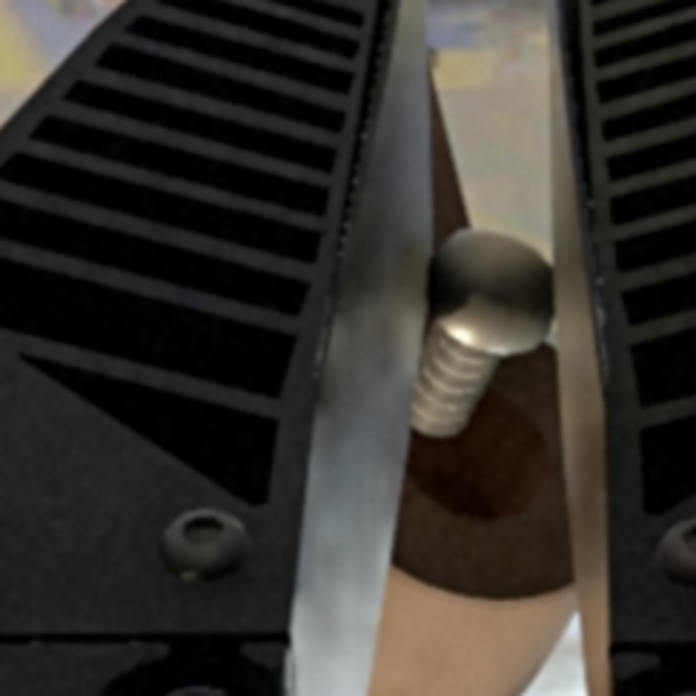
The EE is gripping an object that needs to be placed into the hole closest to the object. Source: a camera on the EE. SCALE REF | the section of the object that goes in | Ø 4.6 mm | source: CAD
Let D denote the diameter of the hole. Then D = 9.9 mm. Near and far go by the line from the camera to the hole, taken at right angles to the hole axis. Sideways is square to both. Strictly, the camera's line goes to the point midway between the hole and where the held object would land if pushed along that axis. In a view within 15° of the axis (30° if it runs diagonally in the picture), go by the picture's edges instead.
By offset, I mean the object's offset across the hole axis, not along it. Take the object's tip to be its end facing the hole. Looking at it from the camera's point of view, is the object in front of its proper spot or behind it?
front
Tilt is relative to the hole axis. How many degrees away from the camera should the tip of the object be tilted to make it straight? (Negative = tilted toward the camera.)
4°
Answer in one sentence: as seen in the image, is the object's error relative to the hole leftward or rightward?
Its error is leftward.
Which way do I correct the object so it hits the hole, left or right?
right
